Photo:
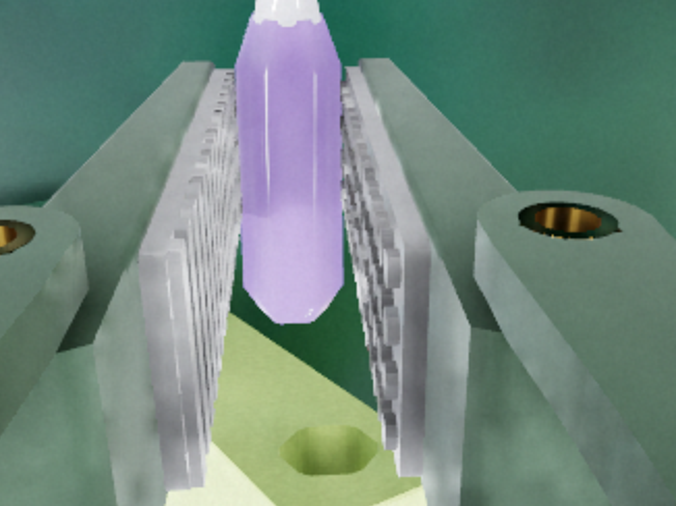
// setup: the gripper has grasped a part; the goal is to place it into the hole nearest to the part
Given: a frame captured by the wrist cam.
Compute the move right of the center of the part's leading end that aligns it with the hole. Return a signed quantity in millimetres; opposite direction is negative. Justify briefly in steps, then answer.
Leading end at (294, 308), hole at (329, 449)
Gap along the axis ≈ 25.5 mm
Pushed straight in, it lands at (298, 443)
Its miss has a component of 30.8 px left
Scale that way ≈ 5.71 px/mm
Offset = 30.8 / 5.71 = 5.4 mm
Answer: 5.4
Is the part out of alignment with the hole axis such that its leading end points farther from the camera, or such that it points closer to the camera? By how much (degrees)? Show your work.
If it were straight, the part would be seen about 69° from end-on
It's seen about 60° from end-on
Its tail end leans 69 - 60 = 9° closer to the camera, so its leading end points farther from the camera
Answer: farther, 9 deg
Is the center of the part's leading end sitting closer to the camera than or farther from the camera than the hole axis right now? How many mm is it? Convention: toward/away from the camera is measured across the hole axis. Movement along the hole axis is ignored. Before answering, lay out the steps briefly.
Leading end at (294, 308), hole at (329, 449)
Gap along the axis ≈ 25.5 mm
Pushed straight in, it lands at (298, 443)
Its miss has a component of 6.5 px farther from the camera
Scale that way ≈ 2.99 px/mm
Offset = 6.5 / 2.99 = 2.2 mm
Answer: farther, 2.2 mm
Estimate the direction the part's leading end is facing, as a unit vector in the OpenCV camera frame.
[-0.02, 0.90, 0.44]
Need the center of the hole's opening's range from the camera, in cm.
14.6 cm
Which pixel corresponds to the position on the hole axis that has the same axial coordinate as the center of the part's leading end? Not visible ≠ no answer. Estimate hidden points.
(326, 312)
